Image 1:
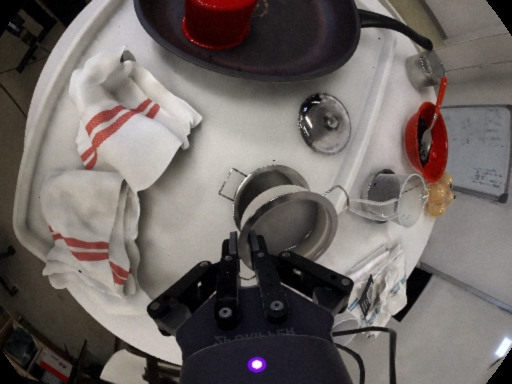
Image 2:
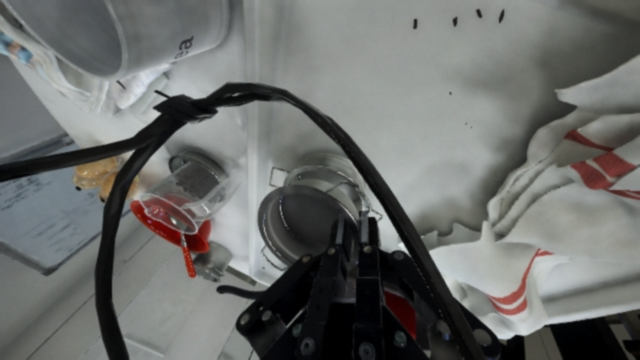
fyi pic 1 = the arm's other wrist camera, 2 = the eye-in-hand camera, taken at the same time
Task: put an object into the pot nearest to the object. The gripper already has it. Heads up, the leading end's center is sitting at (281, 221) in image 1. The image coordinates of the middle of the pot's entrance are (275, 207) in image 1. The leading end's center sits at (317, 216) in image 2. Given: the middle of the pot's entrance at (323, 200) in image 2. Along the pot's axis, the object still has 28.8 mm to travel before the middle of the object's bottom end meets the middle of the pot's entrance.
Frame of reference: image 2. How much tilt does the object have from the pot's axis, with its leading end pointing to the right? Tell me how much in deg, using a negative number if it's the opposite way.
6
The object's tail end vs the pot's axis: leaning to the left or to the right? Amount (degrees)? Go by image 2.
6 degrees left
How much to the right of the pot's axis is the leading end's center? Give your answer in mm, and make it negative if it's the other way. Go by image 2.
0.2
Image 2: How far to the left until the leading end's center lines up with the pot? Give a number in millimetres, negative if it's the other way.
0.2
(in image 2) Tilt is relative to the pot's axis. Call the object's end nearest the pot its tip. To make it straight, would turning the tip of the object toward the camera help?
Yes
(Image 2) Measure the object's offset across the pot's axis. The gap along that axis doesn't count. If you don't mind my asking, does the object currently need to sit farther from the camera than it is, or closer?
farther
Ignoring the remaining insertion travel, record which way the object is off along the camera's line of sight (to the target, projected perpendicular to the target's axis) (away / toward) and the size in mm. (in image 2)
Toward, 8.9 mm
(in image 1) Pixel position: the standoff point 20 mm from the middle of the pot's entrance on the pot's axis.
(281, 211)
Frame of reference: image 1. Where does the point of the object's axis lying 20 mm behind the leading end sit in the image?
(288, 233)
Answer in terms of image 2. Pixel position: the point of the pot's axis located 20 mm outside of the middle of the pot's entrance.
(317, 214)
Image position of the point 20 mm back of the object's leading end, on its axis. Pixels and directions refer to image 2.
(310, 228)
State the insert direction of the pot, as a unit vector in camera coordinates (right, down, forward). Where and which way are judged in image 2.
[0.30, -0.66, 0.69]
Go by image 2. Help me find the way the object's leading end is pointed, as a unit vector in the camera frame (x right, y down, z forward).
[0.32, -0.41, 0.86]
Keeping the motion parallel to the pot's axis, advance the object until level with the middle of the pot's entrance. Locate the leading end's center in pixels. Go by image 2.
(325, 196)
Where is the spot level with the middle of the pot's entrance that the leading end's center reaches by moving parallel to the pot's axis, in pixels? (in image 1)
(272, 214)
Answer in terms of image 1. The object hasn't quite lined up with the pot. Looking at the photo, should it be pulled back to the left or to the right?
It should be pulled back to the right.
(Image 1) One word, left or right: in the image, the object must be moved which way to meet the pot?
right
